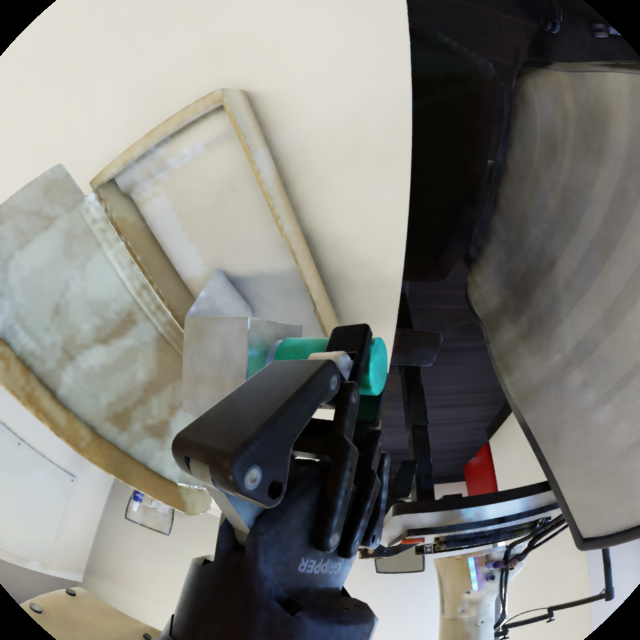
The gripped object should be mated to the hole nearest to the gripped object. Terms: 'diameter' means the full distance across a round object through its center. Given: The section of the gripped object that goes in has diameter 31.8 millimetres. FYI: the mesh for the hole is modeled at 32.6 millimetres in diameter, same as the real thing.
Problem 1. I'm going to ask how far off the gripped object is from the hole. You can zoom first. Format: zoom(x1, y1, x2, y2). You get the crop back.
zoom(240, 230, 440, 430)
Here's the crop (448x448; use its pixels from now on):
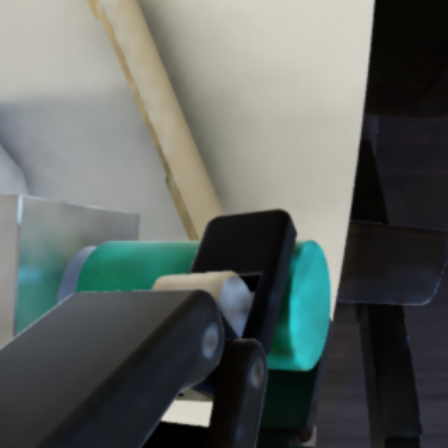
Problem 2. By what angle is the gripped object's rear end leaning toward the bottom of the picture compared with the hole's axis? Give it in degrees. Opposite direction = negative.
-1
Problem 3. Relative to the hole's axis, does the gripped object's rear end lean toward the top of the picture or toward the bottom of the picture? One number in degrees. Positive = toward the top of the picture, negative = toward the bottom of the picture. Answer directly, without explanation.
1
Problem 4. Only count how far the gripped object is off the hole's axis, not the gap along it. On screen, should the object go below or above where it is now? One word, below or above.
below
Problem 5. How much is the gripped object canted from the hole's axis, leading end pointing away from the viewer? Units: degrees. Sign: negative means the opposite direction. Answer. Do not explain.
5
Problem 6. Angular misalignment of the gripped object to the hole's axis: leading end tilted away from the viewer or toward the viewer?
Away
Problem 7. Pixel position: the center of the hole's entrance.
(89,302)
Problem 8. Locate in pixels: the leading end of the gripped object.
(109,296)
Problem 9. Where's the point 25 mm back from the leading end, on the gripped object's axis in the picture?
(187,301)
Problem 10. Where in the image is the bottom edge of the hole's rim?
(85,359)
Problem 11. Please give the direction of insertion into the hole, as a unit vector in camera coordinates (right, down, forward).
[-0.91, 0.00, 0.43]
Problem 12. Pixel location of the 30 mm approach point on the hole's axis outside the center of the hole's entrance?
(185,311)
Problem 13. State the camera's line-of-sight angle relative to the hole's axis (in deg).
57 deg
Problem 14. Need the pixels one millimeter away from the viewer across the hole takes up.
1.9
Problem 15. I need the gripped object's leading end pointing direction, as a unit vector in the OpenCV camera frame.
[-0.86, 0.03, 0.50]
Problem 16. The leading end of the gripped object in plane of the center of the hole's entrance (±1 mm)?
No
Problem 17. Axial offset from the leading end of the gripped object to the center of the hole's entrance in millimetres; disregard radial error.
6.5 mm
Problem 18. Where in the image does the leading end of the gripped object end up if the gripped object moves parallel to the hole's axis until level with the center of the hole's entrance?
(90,294)
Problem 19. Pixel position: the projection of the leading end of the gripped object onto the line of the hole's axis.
(109,304)
